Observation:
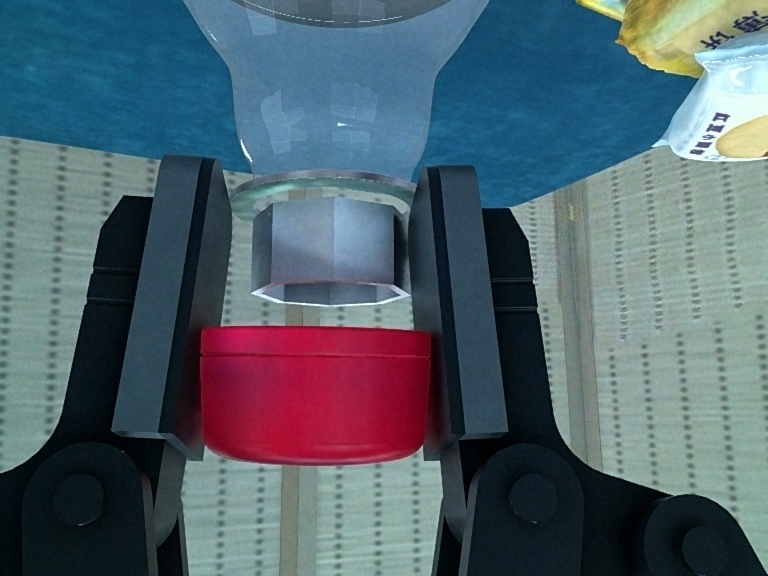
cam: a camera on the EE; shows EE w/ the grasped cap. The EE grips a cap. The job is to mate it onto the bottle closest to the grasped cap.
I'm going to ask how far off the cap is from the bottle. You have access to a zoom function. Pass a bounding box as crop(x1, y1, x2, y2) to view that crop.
crop(120, 170, 480, 530)
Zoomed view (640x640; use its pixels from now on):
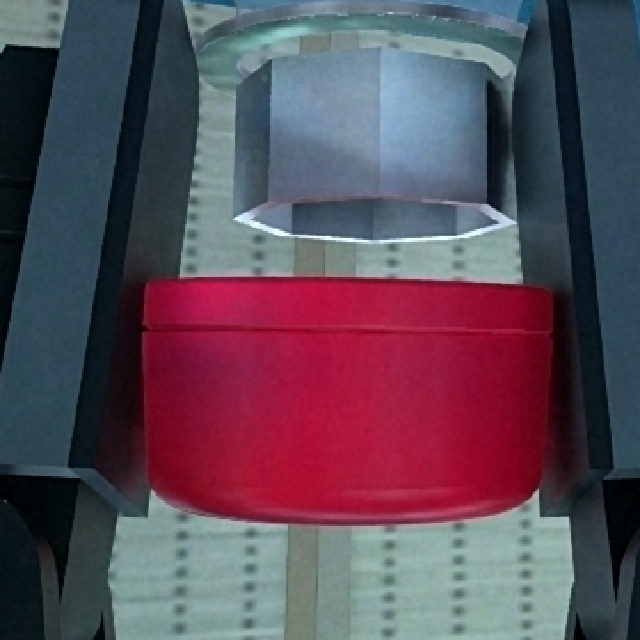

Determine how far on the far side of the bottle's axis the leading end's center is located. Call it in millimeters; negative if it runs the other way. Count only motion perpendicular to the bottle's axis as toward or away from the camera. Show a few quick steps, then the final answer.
Leading end at (352, 287), bottle at (376, 221)
Gap along the axis ≈ 7.8 mm
Pushed straight on, it lands at (353, 187)
Its miss has a component of 33.4 px to the near side
Scale that way ≈ 2.18 px/mm
Offset = 33.4 / 2.18 = 15.3 mm
=> -15.3

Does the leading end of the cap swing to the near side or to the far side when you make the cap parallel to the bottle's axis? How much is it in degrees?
4° to the far side

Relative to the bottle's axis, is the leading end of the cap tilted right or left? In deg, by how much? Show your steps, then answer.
Leading end at (352, 287)
10 mm back along its center line: (348, 420)
If it were straight, that would be at (350, 420)
The difference has a component of 1.7 px left
At about 13.38 px/mm, that's 1.7 / 13.38 = 0.1 mm
Its back end leans asin(0.1 / 10) = 1° that way, so its leading end points right
=> 1° right
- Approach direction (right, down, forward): [0.00, -0.98, 0.18]
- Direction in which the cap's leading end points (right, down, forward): [0.02, -0.99, 0.11]
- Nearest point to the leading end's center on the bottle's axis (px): (375, 308)
